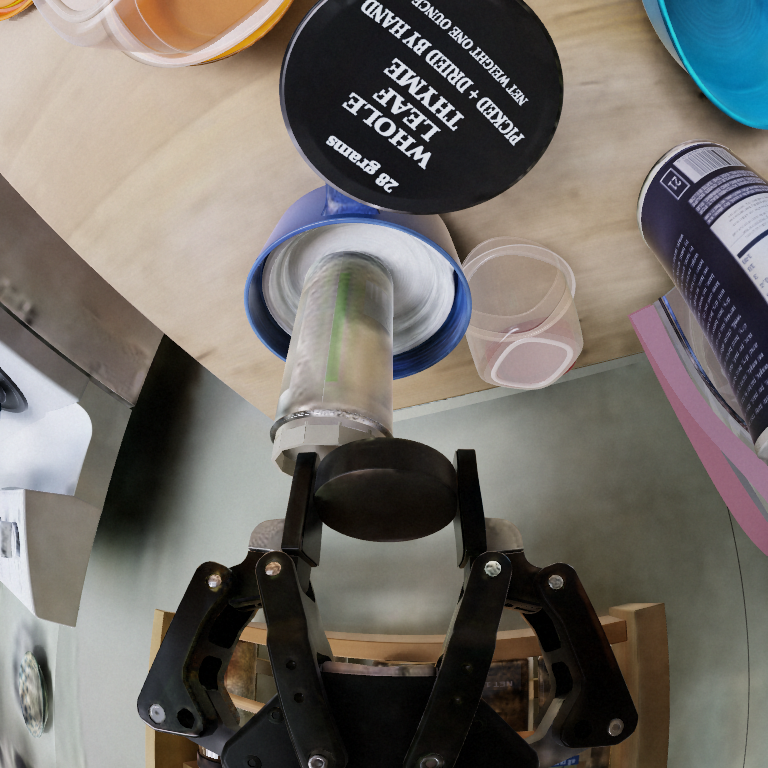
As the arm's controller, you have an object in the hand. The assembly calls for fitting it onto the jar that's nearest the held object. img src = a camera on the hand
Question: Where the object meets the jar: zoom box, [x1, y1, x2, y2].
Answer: [190, 340, 550, 700]
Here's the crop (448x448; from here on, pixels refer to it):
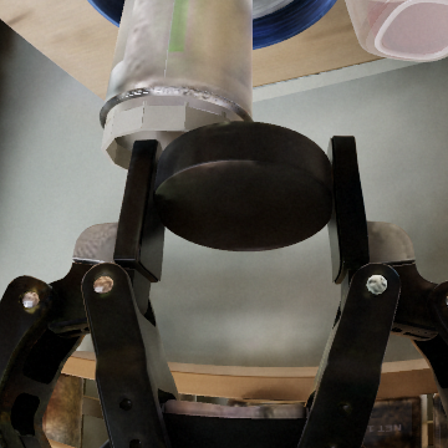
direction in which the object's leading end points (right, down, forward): [0.02, -0.65, 0.76]
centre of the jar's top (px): (173,159)
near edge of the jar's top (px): (169,127)
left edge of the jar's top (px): (102,154)

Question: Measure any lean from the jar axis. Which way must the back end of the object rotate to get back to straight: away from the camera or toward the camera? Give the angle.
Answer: Away from the camera, 14°

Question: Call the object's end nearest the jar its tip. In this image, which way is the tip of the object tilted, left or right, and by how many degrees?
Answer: Right, 2 degrees

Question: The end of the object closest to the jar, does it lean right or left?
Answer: It leans right.
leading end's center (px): (244,177)
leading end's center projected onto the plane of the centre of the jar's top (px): (244,156)

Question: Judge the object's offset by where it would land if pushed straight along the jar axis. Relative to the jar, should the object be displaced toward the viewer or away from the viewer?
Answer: Away from the viewer

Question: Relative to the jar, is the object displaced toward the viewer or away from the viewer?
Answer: Toward the viewer
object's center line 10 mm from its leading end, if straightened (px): (244,210)
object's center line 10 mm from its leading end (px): (243,207)
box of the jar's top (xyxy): [102, 128, 246, 183]
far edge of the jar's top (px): (176,183)

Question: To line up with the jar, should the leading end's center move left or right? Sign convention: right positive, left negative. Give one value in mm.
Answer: -21.0
